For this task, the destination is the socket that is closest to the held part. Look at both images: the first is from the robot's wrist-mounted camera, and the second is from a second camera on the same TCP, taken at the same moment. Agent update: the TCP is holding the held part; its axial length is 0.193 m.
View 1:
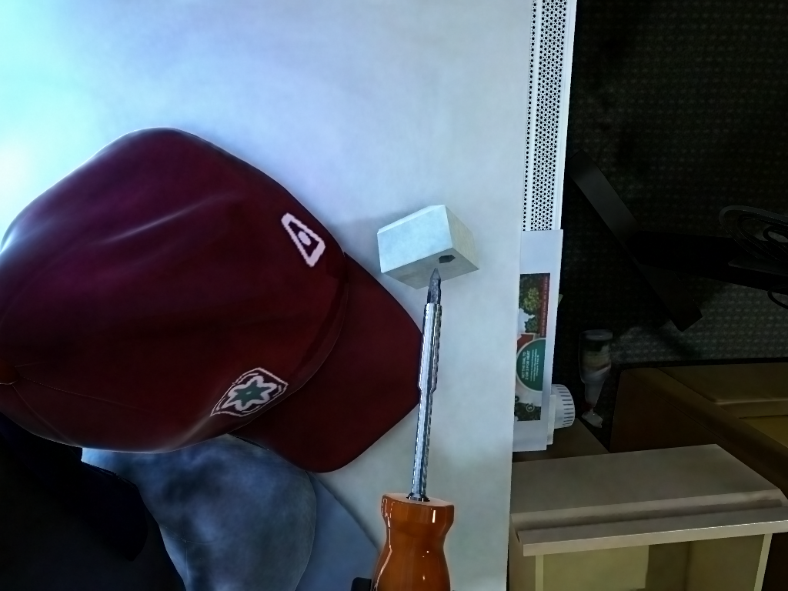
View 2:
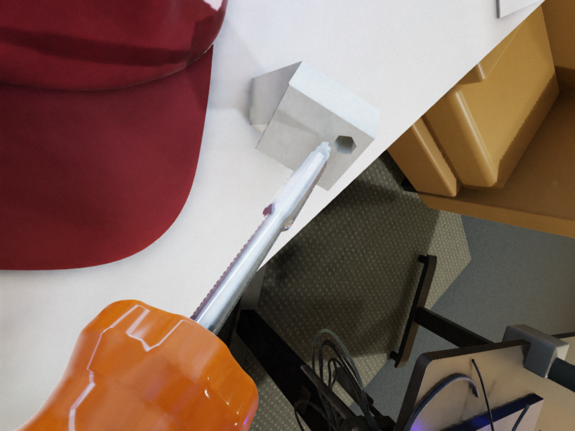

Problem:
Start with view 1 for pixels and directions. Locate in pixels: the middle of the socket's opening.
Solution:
[445, 259]

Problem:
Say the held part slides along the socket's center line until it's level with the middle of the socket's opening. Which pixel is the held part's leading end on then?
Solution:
[435, 264]

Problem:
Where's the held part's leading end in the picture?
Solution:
[436, 268]

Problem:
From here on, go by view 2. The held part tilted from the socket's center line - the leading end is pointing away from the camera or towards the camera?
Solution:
Away

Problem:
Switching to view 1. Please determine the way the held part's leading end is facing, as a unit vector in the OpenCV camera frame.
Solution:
[0.11, -0.92, 0.38]

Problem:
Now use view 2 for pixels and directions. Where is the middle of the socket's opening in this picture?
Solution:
[344, 145]

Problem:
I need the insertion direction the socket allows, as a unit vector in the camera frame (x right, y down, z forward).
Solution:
[0.27, -0.70, 0.66]

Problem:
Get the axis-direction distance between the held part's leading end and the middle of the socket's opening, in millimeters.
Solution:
2 mm

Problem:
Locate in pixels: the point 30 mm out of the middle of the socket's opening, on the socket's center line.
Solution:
[332, 189]

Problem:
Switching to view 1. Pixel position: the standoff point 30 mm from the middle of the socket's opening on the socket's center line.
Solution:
[455, 314]

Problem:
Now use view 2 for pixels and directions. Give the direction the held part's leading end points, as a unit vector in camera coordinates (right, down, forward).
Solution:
[0.34, -0.52, 0.79]

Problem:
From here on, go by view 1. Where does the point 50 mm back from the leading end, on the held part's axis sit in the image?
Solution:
[429, 362]

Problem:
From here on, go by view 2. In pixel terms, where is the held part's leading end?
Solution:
[328, 142]

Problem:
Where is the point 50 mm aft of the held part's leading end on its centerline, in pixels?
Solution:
[291, 198]

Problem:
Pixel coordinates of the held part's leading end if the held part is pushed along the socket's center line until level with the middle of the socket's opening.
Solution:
[330, 139]

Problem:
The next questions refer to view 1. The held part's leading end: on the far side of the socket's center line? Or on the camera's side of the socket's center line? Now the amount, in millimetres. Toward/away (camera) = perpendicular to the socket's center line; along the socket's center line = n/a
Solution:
Far side, 4 mm
